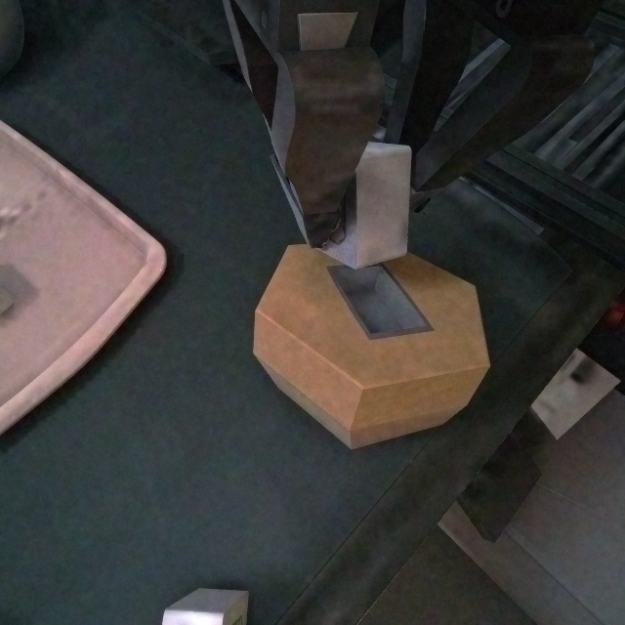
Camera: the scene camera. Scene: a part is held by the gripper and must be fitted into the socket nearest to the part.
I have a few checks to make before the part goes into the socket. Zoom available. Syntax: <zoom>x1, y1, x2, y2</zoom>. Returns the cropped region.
<zoom>210, 120, 490, 400</zoom>
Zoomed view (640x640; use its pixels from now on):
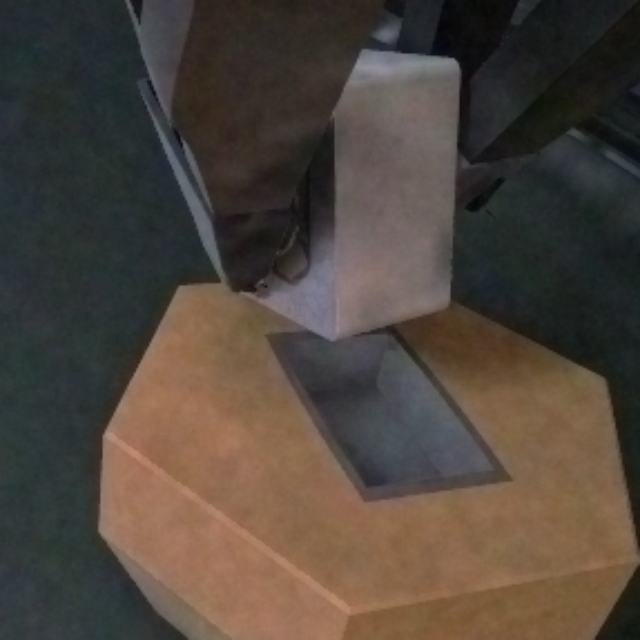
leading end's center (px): [326, 295]
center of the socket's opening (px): [379, 402]
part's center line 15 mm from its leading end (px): [324, 205]
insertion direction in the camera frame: [-0.13, 0.76, 0.64]
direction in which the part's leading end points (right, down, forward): [0.06, 0.88, 0.47]
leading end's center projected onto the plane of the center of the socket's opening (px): [311, 361]
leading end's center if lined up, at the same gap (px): [398, 335]

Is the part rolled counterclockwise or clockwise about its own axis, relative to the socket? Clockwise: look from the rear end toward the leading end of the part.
counterclockwise

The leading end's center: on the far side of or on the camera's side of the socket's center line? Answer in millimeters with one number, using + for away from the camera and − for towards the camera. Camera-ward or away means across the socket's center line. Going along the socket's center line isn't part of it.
7.1

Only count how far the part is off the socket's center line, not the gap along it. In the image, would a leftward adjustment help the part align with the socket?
No

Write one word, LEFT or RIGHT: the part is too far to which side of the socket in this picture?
LEFT

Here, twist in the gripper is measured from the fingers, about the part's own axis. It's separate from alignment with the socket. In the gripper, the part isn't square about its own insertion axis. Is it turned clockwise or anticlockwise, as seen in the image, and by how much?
anticlockwise, 7°

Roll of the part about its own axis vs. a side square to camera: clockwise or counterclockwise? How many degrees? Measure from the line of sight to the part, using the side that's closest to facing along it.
34 degrees counterclockwise

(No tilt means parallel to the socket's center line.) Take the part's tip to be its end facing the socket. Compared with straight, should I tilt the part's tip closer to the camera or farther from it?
Farther from the camera.

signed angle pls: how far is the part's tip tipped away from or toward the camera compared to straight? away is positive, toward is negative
-9°

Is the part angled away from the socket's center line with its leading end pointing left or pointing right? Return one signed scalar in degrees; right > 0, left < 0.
13
